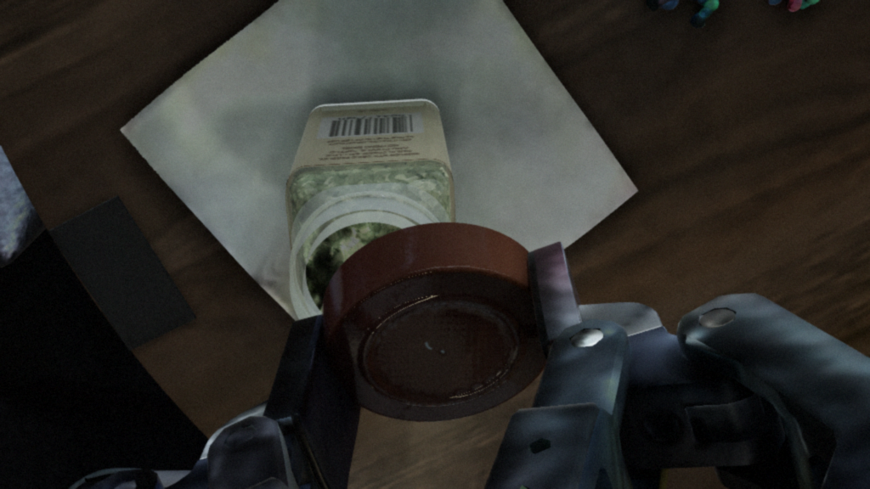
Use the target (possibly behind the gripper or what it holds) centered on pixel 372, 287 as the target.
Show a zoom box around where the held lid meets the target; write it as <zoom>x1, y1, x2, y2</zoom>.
<zoom>140, 0, 620, 480</zoom>
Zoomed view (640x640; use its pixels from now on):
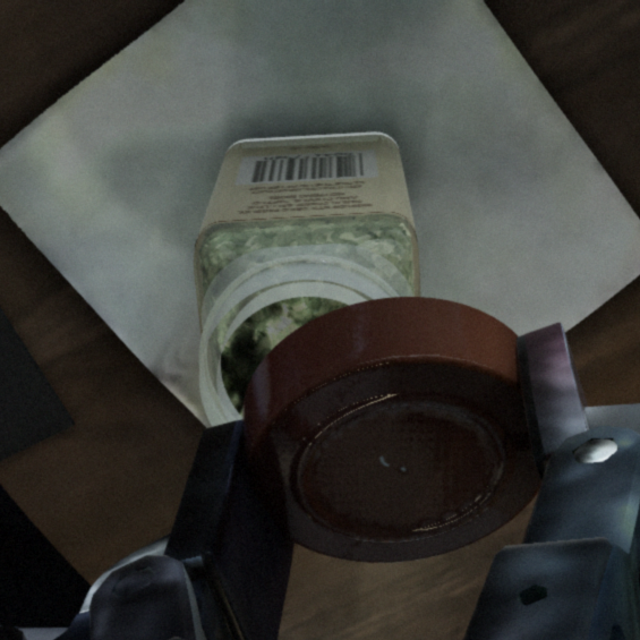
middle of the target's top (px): (310,383)
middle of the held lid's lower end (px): (392,407)
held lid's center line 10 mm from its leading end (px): (401,457)
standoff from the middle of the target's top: 28.2 mm
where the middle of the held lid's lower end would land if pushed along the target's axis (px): (385,340)

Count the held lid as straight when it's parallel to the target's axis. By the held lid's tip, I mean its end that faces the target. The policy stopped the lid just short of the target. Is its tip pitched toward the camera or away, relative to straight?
Its tip is pitched toward the camera.

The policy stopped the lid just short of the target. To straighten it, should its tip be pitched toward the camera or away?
Its tip should be pitched away from the camera.

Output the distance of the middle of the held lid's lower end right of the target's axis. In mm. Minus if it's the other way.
13.1

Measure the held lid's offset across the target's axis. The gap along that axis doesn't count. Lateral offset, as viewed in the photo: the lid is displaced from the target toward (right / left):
Right

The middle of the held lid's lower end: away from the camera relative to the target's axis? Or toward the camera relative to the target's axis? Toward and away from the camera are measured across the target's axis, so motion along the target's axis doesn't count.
toward

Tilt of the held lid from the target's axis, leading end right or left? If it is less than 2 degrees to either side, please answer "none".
left
